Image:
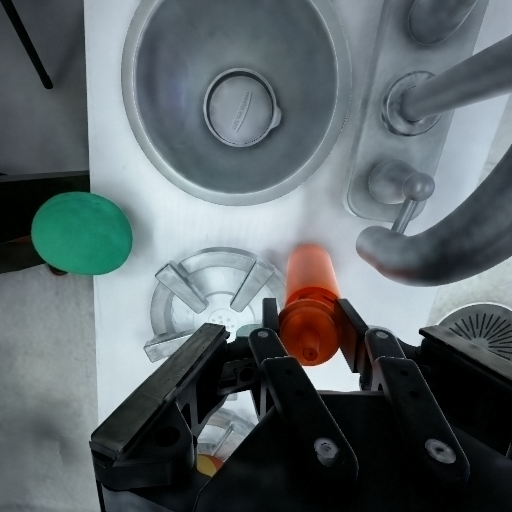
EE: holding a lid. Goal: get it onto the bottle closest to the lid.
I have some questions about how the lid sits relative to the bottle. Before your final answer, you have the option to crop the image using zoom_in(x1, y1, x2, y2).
zoom_in(190, 250, 350, 410)
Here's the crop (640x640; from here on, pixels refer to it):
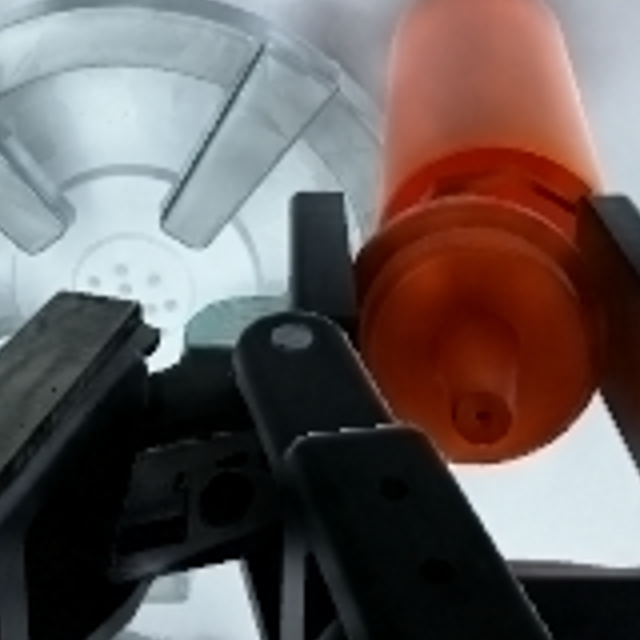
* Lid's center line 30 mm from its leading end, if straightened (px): (494, 472)
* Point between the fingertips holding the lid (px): (453, 253)
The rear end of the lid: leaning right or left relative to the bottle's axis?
Right
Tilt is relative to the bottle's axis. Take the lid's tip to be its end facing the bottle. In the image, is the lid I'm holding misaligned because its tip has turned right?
No
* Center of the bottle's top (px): (496, 265)
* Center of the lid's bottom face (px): (468, 323)
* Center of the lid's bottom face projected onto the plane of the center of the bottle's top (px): (459, 269)
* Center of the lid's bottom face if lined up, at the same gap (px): (508, 319)
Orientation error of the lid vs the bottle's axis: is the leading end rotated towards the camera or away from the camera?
Away
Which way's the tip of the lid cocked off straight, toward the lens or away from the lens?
Away
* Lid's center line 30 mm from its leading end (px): (498, 412)
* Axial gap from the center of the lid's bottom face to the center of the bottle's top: 14.5 mm
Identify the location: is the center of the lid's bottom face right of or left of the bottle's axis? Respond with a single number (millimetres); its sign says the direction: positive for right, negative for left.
-5.3
